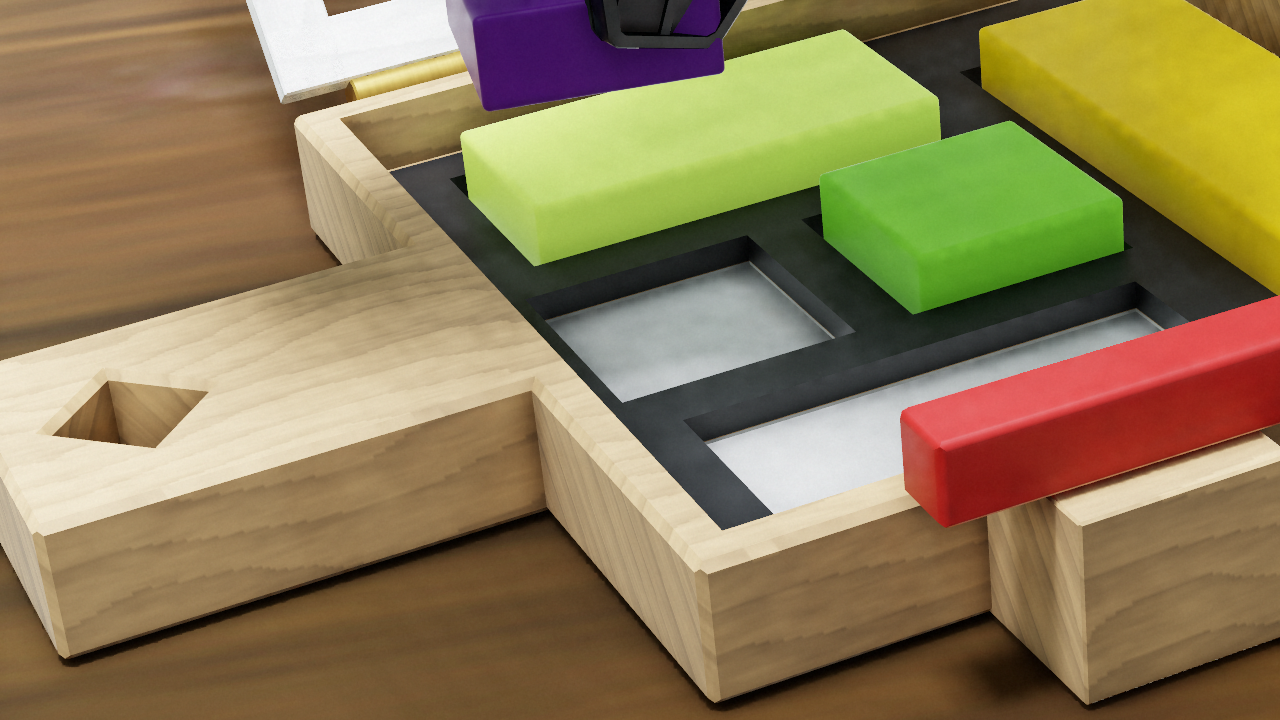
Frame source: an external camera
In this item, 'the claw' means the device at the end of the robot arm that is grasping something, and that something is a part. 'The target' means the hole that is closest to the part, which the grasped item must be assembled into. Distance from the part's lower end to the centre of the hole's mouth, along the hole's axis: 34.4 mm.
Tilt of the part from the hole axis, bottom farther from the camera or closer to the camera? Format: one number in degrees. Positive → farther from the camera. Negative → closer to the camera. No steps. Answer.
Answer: -1
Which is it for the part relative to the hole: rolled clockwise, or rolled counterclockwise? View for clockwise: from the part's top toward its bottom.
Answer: Clockwise
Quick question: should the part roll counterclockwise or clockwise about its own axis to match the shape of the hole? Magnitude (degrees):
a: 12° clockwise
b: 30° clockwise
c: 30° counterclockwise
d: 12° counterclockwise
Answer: d
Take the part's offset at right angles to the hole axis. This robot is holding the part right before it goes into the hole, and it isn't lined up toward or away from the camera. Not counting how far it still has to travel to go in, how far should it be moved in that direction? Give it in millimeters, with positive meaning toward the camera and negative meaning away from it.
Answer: +1.7 mm
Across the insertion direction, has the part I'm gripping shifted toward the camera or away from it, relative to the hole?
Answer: It has shifted away from the camera.
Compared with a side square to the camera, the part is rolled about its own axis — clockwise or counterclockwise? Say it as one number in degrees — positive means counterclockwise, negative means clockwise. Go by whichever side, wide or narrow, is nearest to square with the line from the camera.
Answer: 8
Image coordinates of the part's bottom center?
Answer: [583, 50]
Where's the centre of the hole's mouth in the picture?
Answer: [687, 315]
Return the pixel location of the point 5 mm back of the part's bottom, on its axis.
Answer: [579, 9]
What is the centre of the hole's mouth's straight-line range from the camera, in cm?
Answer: 38.4 cm
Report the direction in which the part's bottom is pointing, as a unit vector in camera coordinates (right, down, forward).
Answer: [0.09, 0.88, 0.46]
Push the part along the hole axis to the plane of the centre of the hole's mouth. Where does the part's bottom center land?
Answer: [614, 316]
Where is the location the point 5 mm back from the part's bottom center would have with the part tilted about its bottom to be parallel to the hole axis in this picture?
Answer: [578, 9]
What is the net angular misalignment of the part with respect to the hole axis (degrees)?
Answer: 1
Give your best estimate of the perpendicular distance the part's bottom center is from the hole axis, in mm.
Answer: 8.7
